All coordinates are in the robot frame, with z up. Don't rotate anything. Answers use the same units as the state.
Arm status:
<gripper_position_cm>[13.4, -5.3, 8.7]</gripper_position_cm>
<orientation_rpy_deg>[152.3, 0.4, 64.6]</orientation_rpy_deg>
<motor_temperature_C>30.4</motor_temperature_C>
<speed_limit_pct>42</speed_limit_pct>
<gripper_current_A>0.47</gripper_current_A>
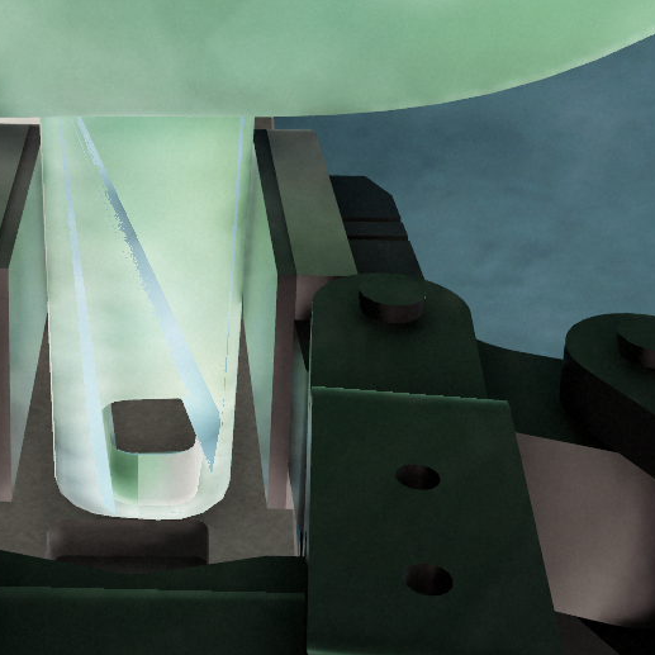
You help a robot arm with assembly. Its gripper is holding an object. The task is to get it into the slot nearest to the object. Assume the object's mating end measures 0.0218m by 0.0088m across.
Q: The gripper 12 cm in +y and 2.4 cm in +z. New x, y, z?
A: [13.4, 6.7, 11.1]
